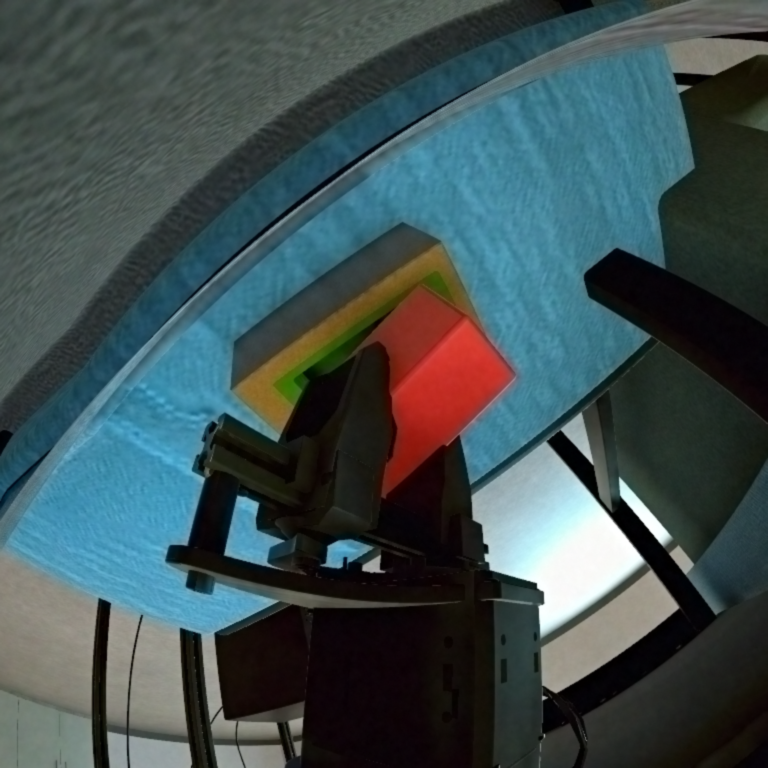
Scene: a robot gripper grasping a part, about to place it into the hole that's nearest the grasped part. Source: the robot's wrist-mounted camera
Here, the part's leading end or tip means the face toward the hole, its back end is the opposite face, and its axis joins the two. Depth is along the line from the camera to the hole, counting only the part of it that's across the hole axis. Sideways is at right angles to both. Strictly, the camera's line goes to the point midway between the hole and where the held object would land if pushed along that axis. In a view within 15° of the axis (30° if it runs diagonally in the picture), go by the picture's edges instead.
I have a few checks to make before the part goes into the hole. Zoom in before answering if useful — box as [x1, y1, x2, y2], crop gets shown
[160, 240, 500, 580]
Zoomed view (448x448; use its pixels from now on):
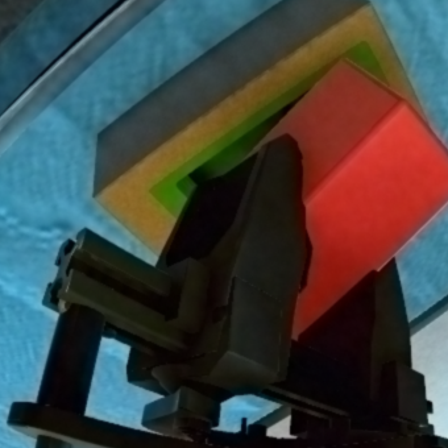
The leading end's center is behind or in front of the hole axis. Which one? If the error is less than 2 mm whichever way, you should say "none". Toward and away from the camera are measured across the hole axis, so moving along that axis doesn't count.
In front
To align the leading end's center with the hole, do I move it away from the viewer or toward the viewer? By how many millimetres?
Away, 7 mm
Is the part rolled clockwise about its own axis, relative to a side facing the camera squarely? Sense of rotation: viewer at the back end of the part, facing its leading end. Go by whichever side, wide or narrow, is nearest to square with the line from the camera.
No
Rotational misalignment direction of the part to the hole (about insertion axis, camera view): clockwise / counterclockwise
counterclockwise
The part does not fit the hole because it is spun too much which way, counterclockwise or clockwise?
counterclockwise
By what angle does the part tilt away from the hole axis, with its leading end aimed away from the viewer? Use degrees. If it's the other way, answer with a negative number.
+1.7
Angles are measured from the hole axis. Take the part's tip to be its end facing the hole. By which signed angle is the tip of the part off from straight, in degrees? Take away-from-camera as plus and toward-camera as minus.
+1.7°
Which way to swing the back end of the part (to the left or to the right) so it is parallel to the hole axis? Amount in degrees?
Left, 2.2 degrees
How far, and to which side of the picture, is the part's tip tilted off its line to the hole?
2.2° to the left
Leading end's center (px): [295, 176]
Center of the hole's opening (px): [287, 159]
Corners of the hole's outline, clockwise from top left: [174, 184], [350, 62], [390, 137], [232, 244]
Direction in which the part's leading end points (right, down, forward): [-0.32, -0.50, 0.81]
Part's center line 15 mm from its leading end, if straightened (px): [314, 210]
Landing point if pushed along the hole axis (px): [275, 142]
